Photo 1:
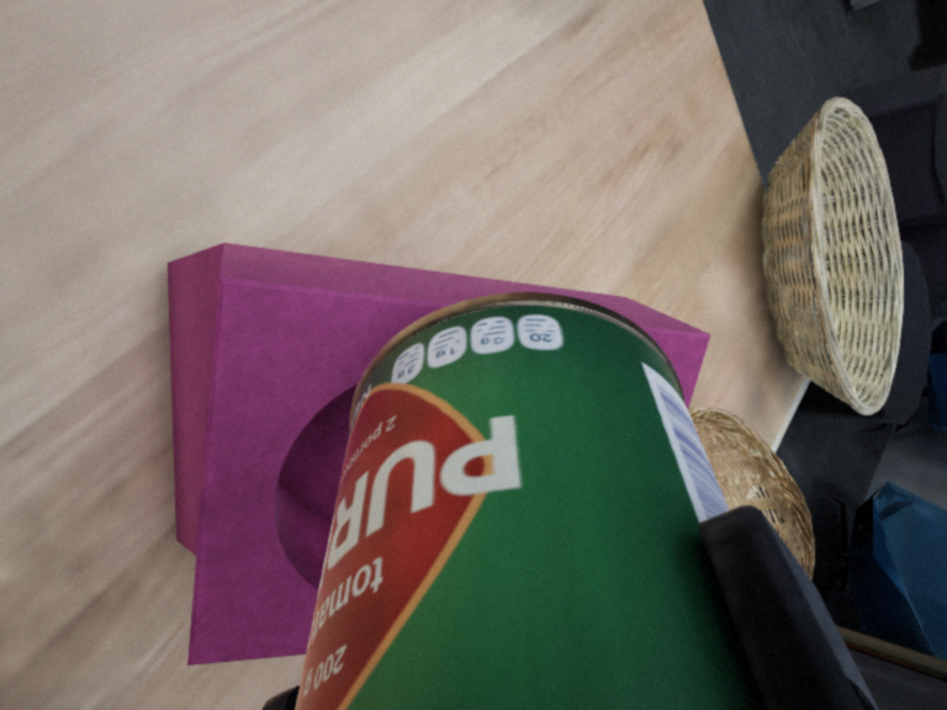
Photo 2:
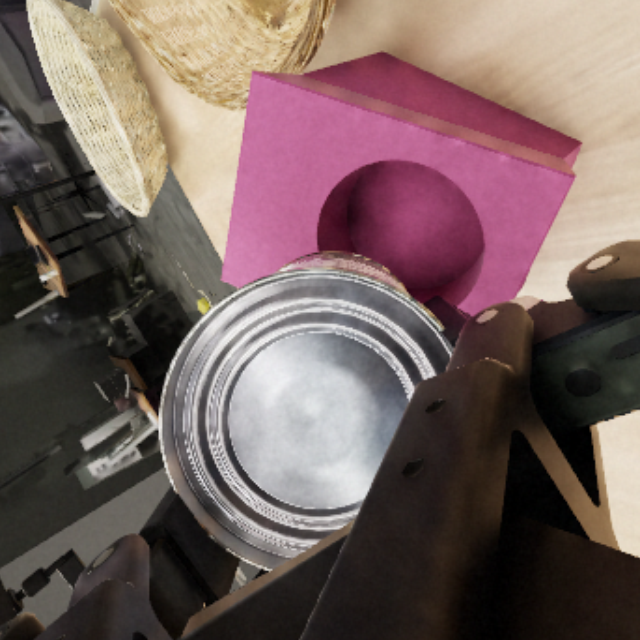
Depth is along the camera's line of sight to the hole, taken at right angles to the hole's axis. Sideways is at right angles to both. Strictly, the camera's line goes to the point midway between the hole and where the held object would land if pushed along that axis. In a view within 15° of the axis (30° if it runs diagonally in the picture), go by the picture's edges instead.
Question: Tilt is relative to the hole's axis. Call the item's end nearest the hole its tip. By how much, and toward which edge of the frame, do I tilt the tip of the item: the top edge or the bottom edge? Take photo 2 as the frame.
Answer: 17° toward the top edge
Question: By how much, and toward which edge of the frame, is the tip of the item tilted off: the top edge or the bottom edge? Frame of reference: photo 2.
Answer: 17° toward the bottom edge
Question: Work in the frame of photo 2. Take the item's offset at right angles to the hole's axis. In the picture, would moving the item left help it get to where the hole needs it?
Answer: No
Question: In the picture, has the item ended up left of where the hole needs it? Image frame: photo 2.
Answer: Yes
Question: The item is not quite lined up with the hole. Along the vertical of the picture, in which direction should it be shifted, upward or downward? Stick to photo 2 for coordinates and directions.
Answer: Upward
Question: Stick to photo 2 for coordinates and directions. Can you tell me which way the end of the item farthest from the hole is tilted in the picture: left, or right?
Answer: Right
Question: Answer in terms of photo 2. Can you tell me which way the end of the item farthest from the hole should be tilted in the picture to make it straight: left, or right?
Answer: Left
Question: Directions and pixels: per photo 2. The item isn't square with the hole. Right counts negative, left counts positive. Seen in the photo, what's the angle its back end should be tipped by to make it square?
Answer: 19°
